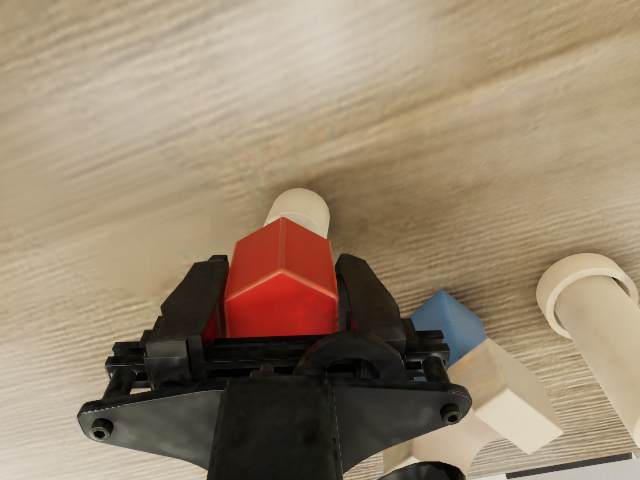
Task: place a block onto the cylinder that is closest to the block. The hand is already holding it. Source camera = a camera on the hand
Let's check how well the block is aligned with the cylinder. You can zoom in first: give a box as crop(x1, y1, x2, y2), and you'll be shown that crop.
crop(230, 150, 420, 340)
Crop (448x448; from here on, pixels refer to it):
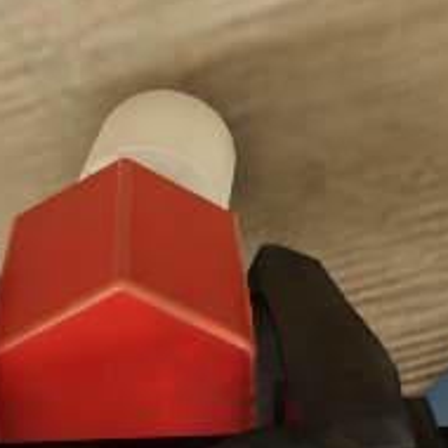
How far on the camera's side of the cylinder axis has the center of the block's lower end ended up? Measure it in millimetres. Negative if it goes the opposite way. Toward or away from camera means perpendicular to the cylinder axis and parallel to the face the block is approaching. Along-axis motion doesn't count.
-4.2
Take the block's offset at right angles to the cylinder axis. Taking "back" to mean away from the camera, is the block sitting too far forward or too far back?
too far back
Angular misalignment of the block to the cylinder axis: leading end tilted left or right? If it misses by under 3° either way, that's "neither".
Left
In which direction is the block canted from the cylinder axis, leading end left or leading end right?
Left
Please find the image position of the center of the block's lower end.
(127, 270)
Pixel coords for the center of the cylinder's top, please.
(146, 219)
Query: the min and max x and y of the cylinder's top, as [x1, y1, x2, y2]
[68, 148, 224, 287]
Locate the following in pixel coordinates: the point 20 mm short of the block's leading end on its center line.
(125, 335)
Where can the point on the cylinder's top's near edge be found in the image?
(167, 150)
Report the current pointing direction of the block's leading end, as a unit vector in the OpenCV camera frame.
[-0.06, -0.47, 0.88]
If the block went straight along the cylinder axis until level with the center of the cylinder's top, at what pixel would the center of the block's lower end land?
(137, 237)
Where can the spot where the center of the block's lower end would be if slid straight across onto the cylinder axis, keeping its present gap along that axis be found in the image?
(137, 251)
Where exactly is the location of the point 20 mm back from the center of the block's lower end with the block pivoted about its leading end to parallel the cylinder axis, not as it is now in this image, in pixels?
(108, 331)
